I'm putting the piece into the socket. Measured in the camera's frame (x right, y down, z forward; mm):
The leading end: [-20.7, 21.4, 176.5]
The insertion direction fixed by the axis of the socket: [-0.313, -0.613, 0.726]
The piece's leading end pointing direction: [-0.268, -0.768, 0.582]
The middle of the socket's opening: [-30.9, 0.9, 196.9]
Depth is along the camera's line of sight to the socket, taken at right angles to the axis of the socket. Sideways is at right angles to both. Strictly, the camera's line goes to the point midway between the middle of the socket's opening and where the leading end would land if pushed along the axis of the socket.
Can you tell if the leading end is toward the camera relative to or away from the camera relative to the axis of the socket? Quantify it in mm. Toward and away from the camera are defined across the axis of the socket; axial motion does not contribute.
2.5 mm away
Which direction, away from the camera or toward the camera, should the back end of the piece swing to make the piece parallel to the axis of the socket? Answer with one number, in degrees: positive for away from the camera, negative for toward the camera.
-12
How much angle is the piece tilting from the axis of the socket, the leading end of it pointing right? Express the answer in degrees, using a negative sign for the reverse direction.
+4
